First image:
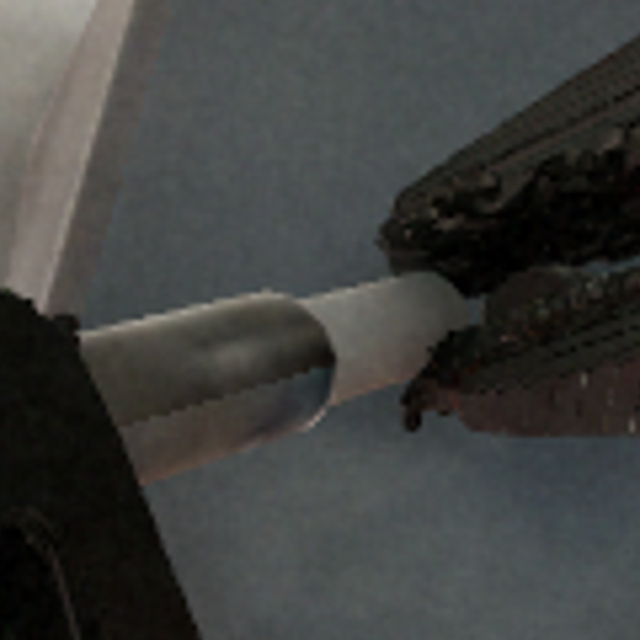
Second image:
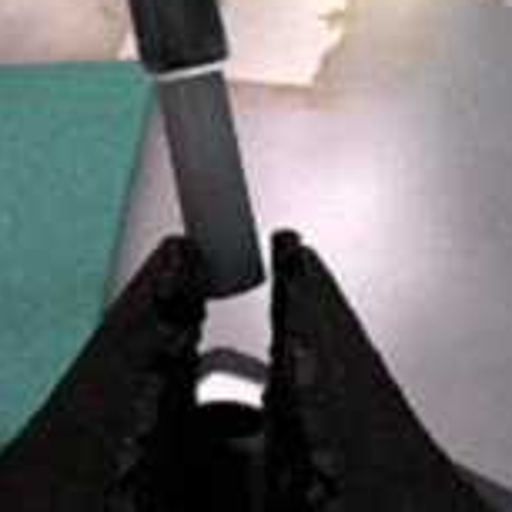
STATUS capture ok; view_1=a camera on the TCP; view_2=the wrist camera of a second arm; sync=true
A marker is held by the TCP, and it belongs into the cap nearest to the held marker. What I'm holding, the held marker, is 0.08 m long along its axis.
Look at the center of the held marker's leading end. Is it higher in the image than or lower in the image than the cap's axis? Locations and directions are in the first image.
Lower
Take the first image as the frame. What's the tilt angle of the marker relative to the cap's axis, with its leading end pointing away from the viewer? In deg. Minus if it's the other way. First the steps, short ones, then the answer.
Leading end at (423, 320)
30 mm back along its center line: (235, 374)
If it were straight, that would be at (203, 270)
The difference has a component of 47.0 px toward the viewer
At about 11.53 px/mm, that's 47.0 / 11.53 = 4.1 mm
Its back end leans asin(4.1 / 30) = 8° that way, so its leading end points away from the viewer
Final answer: 8
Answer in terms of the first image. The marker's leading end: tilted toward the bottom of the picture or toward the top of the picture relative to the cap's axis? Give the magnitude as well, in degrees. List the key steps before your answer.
Leading end at (423, 320)
30 mm back along its center line: (235, 374)
If it were straight, that would be at (203, 270)
The difference has a component of 93.3 px toward the bottom of the picture
At about 14.22 px/mm, that's 93.3 / 14.22 = 6.6 mm
Its back end leans asin(6.6 / 30) = 13° that way, so its leading end points toward the top of the picture
Final answer: Up, 13°
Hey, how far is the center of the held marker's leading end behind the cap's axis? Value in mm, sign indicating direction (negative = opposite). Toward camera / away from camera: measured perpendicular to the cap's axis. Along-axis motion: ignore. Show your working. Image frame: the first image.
The first image: leading end at (423, 320), cap at (532, 322)
The second image: leading end at (232, 287), cap at (225, 419)
Let g be the gap along the axis, d the offset away from the first image's camera, and s the offset downward in the first image
s ≈ 2.0 mm
In the first image it looks 8.3 mm out along the axis: 0.48 g + 0.88 d - 0.01 s = 8.3
In the second image it looks 12.3 mm out along the axis: 0.93 g + 0.3 d + 0.22 s = 12.3
Solving: g = 11.8 mm, d = 3.0 mm
Final answer: 3.0
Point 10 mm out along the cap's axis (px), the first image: (472, 307)
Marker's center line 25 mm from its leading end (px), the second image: (186, 62)
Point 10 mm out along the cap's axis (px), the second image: (229, 315)
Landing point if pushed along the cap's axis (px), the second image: (227, 404)
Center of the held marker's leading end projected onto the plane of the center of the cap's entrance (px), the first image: (495, 337)
